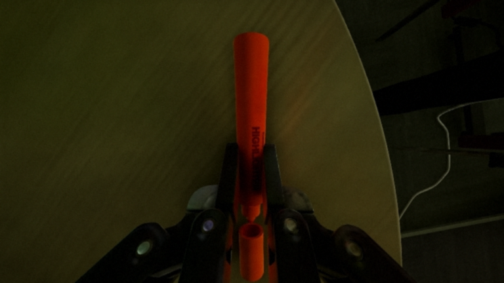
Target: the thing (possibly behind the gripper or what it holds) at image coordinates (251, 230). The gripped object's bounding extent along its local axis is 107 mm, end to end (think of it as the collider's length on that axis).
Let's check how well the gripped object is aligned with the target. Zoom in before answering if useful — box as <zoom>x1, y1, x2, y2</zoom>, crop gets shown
<zoom>220, 170, 320, 270</zoom>
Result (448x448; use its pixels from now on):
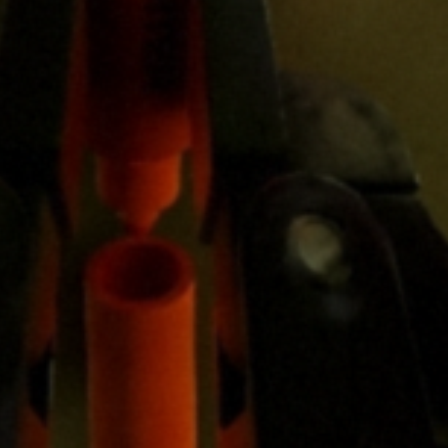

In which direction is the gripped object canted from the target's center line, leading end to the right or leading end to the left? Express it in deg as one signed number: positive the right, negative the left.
-1

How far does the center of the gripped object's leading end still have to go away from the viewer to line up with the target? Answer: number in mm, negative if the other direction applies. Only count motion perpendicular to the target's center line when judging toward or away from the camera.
-0.4

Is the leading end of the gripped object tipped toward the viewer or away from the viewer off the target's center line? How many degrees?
7° away

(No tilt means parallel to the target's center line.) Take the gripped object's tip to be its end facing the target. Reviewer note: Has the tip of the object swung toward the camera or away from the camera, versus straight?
The tip has swung 7° away from the camera.
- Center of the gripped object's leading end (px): [138, 242]
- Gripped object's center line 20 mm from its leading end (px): [138, 114]
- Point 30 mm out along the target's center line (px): [134, 65]
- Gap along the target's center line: 4.0 mm
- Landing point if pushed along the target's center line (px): [138, 268]
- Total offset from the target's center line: 0.4 mm
